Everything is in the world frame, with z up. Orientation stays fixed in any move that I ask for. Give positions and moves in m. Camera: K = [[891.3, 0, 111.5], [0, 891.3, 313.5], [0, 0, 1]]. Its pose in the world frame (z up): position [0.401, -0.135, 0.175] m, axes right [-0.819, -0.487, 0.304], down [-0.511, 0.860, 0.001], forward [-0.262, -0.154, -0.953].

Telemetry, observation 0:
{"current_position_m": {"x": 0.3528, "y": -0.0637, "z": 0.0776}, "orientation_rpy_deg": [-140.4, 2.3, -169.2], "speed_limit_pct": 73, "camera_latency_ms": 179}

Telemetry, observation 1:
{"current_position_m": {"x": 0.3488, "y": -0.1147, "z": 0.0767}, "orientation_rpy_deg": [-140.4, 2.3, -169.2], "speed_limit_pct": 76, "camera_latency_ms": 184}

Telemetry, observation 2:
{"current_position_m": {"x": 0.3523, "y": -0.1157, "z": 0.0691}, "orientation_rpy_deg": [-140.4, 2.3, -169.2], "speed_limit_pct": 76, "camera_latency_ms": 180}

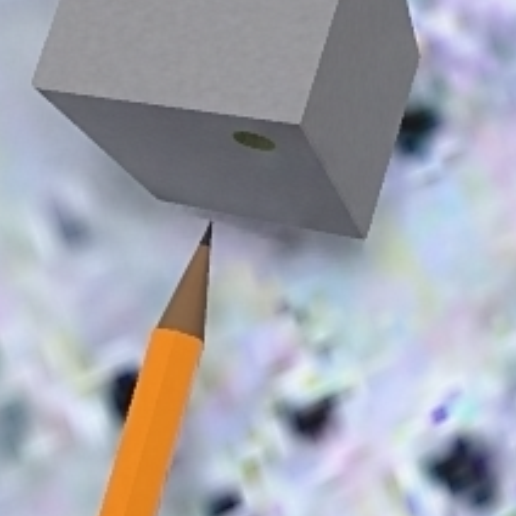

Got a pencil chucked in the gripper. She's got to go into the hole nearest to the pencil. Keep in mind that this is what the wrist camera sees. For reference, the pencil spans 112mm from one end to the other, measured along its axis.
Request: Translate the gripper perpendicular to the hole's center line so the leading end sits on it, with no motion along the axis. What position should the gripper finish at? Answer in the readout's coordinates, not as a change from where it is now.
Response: {"x": 0.3521, "y": -0.1158, "z": 0.0744}
